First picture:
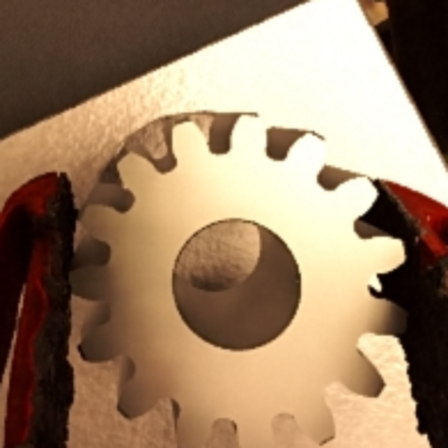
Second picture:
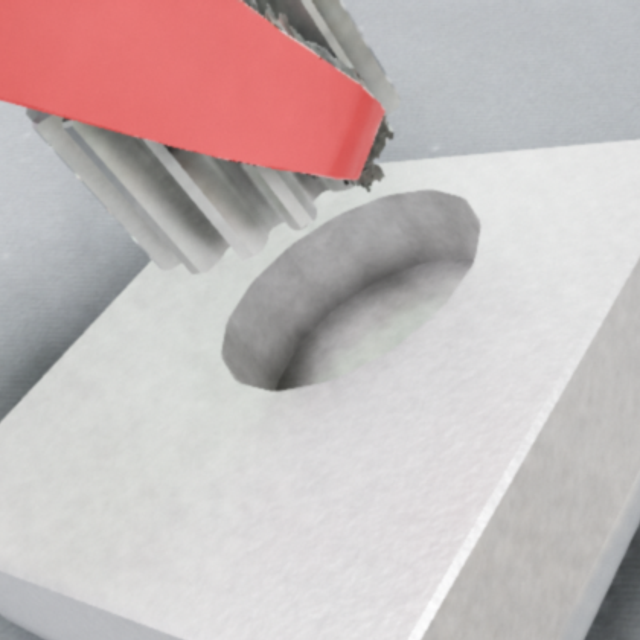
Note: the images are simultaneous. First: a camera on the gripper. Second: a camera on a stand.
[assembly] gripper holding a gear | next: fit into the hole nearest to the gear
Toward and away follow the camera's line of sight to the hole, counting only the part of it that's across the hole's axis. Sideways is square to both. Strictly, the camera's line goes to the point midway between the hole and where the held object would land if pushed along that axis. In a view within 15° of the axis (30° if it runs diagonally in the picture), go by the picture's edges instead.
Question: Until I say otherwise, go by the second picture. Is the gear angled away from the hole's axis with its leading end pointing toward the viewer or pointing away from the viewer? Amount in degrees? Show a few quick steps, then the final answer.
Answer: If it were straight, the gear would be seen about 69° from end-on
It's seen about 67° from end-on
Its back end leans 69 - 67 = 2° toward the viewer, so its leading end points away from the viewer
Answer: 2° away
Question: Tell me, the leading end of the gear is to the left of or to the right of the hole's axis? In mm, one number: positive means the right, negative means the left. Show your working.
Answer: Leading end at (272, 169), hole at (347, 282)
Gap along the axis ≈ 21.9 mm
Pushed straight in, it lands at (348, 283)
Its miss has a component of 0.3 px to the right
Scale that way ≈ 6.48 px/mm
Offset = 0.3 / 6.48 = 0.0 mm
Answer: 0.0
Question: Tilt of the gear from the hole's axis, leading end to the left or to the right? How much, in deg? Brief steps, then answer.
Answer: Leading end at (272, 169)
10 mm back along its center line: (230, 113)
If it were straight, that would be at (233, 111)
The difference has a component of 3.8 px to the left
At about 7.35 px/mm, that's 3.8 / 7.35 = 0.5 mm
Its back end leans asin(0.5 / 10) = 3° that way, so its leading end points to the right
Answer: 3° right
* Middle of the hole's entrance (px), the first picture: (200, 226)
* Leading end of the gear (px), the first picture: (212, 242)
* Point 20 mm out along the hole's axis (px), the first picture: (209, 240)
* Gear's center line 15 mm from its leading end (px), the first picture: (225, 264)
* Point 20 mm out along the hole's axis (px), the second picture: (278, 179)
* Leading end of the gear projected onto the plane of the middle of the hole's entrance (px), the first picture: (202, 226)
